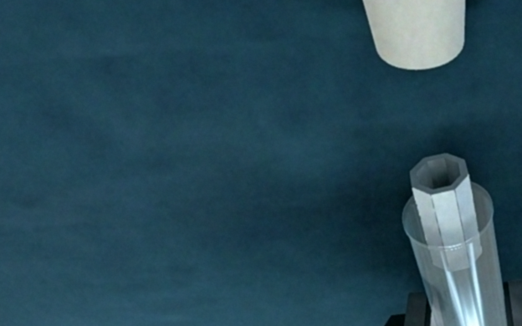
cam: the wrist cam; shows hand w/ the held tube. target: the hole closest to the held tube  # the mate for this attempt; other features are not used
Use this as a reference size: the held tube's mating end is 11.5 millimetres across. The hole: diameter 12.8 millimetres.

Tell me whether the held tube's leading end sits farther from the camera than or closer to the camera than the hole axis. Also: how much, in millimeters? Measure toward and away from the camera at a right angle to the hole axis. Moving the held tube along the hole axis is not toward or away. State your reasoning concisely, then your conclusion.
Leading end at (438, 173), hole at (420, 46)
Gap along the axis ≈ 28.3 mm
Pushed straight in, it lands at (424, 54)
Its miss has a component of 8.7 px closer to the camera
Scale that way ≈ 3.31 px/mm
Offset = 8.7 / 3.31 = 2.6 mm
Final answer: closer, 2.6 mm
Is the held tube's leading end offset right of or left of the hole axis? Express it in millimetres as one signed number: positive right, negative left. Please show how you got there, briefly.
Leading end at (438, 173), hole at (420, 46)
Gap along the axis ≈ 28.3 mm
Pushed straight in, it lands at (424, 54)
Its miss has a component of 2.8 px right
Scale that way ≈ 6.01 px/mm
Offset = 2.8 / 6.01 = 0.5 mm
Final answer: 0.5
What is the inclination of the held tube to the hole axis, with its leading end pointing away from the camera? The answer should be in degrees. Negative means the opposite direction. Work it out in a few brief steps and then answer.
Leading end at (438, 173)
30 mm back along its center line: (459, 265)
If it were straight, that would be at (449, 260)
The difference has a component of 6.9 px closer to the camera
At about 3.5 px/mm, that's 6.9 / 3.5 = 2.0 mm
Its rear end leans asin(2.0 / 30) = 4° that way, so its leading end points farther from the camera
Final answer: 4
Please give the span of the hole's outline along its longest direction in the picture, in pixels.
76 px
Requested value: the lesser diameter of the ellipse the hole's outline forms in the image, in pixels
42 px
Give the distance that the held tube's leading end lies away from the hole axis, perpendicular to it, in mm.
2.7 mm
